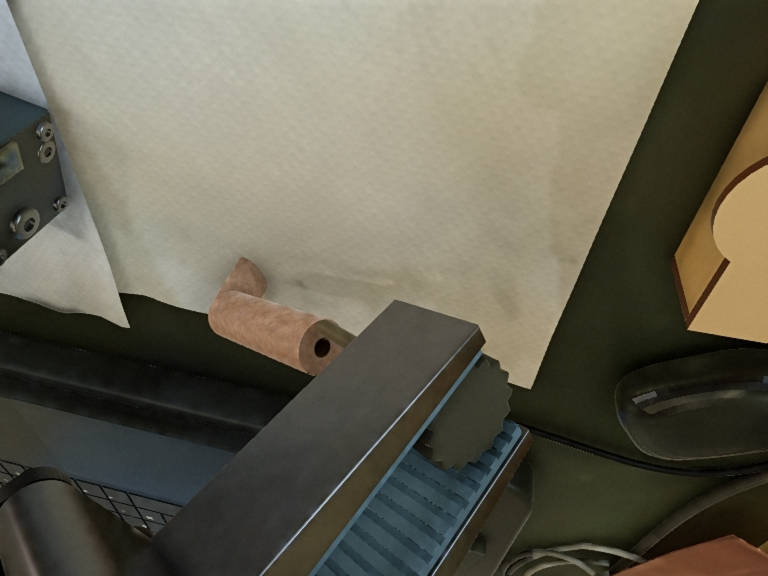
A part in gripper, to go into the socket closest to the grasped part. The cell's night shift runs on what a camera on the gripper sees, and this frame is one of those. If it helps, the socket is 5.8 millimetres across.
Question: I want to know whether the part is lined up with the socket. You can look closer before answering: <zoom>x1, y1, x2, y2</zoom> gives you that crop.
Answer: <zoom>250, 250, 370, 370</zoom>
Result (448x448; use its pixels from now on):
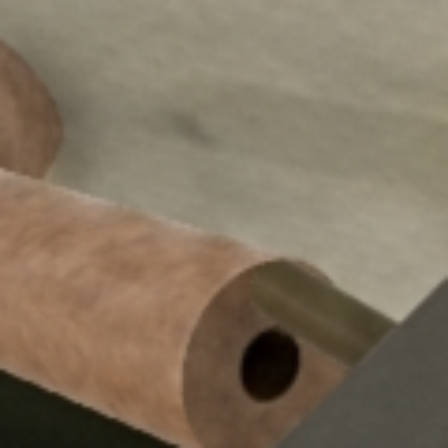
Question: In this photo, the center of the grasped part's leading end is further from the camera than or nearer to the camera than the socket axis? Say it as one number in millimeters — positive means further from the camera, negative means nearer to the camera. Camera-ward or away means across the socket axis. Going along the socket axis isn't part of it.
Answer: -6.4
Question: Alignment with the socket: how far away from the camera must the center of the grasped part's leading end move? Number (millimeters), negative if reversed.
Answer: 6.4
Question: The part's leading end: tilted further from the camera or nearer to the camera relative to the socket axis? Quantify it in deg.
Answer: 4 degrees further
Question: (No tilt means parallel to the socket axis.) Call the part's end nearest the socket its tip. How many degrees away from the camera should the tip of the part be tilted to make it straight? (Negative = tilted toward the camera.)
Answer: -4°
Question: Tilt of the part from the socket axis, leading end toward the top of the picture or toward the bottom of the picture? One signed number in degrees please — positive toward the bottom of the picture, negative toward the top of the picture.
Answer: -8
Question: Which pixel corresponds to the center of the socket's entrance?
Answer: (270, 364)
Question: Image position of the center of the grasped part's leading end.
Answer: (273, 286)
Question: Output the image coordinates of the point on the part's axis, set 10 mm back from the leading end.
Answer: (343, 328)
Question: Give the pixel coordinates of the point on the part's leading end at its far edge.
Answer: (297, 295)
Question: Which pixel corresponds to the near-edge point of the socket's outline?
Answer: (243, 356)
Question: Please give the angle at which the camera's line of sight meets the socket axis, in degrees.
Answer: 40
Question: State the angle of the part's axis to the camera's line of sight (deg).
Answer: 37
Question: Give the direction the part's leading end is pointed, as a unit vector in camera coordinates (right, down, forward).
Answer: [-0.60, -0.25, 0.76]
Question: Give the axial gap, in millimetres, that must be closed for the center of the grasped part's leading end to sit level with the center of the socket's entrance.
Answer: 4.8 mm
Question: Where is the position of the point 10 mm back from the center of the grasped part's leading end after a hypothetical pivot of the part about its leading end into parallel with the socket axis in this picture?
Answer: (356, 313)
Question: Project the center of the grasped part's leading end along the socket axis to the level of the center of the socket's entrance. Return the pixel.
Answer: (236, 274)
